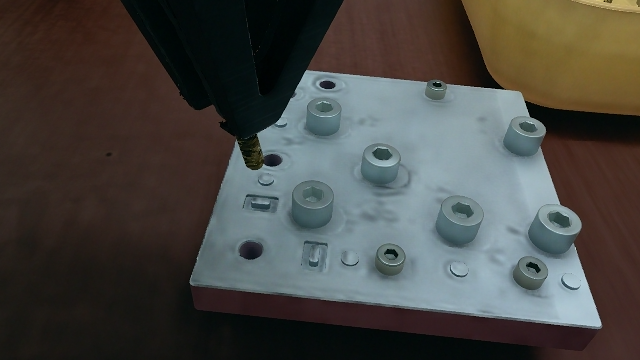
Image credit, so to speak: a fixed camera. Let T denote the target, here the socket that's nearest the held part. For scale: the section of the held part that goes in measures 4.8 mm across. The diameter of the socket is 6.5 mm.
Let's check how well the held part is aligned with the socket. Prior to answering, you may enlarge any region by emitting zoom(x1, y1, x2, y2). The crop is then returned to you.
zoom(120, 110, 350, 340)
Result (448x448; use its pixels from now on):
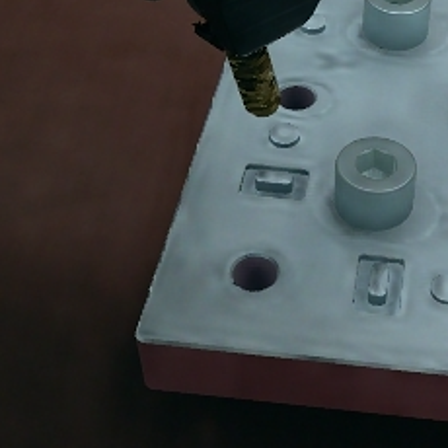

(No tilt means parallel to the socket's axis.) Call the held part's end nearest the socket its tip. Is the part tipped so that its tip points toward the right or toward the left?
Its tip points toward the right.

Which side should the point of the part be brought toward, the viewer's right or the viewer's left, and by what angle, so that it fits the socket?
The viewer's left, 10.4°

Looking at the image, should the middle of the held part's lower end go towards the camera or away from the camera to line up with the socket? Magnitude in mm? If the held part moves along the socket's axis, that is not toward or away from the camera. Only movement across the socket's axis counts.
towards, 2.5 mm

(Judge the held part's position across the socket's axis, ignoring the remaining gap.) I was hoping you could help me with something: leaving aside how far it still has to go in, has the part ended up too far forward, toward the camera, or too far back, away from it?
back

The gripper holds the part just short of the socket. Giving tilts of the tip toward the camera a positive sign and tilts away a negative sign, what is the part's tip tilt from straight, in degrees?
-9.5°

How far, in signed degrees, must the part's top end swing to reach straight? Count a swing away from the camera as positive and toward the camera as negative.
+9.5°
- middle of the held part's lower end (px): (264, 107)
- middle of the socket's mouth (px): (254, 272)
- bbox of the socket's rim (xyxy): [232, 254, 277, 290]
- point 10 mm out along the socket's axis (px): (252, 226)
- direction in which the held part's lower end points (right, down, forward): [0.10, 0.59, 0.80]
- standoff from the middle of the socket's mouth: 29.9 mm
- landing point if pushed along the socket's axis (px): (269, 258)
